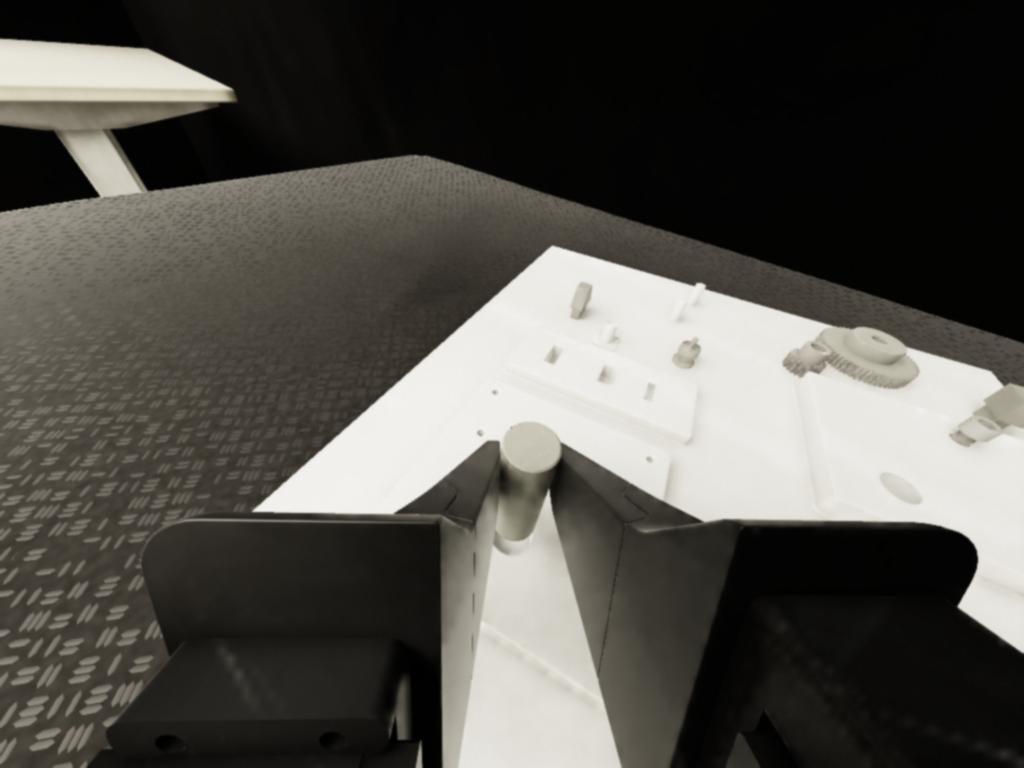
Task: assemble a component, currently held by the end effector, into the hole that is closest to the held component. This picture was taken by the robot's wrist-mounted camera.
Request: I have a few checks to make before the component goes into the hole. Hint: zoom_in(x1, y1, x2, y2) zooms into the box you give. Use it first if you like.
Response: zoom_in(430, 390, 630, 590)
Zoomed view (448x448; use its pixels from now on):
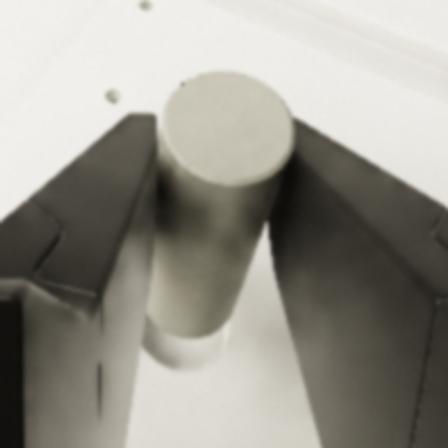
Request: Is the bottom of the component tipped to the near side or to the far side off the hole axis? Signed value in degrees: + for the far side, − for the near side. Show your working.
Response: If it were straight, the component would be seen about 24° from end-on
It's seen about 23° from end-on
Its rear end leans 24 - 23 = 1° to the near side, so its bottom points to the far side
So: 1
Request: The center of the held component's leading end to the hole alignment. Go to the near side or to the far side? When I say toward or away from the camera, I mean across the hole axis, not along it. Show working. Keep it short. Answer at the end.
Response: Bottom at (188, 289), hole at (182, 320)
Gap along the axis ≈ 18.3 mm
Pushed straight in, it lands at (179, 331)
Its miss has a component of 11.7 px to the near side
Scale that way ≈ 5.52 px/mm
Offset = 11.7 / 5.52 = 2.1 mm
So: Far side
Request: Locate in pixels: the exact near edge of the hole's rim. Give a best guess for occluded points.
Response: (172, 368)
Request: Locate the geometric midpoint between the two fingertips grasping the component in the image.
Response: (200, 150)
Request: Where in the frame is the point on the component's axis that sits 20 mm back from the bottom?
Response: (201, 235)
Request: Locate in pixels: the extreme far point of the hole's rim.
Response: (192, 275)
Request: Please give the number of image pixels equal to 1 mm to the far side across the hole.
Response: 5.5
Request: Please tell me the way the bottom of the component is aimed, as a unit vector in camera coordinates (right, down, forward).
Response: [-0.09, 0.69, 0.72]
